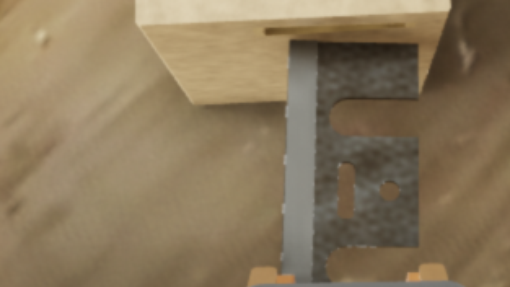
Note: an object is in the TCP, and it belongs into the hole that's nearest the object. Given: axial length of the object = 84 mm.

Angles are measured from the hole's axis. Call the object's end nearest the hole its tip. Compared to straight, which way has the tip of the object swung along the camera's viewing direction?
Away from the camera
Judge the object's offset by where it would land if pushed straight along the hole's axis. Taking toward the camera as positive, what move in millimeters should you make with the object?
2 mm
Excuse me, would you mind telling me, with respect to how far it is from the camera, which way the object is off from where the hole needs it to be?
Too far from the camera
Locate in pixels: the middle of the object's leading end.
[353, 43]
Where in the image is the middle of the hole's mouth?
[334, 28]
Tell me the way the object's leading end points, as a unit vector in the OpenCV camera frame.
[0.01, -0.96, 0.27]
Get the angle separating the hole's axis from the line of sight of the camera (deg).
74 degrees
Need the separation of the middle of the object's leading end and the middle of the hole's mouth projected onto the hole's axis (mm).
2 mm
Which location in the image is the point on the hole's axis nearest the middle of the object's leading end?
[335, 41]
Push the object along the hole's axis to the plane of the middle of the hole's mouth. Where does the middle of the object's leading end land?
[352, 30]
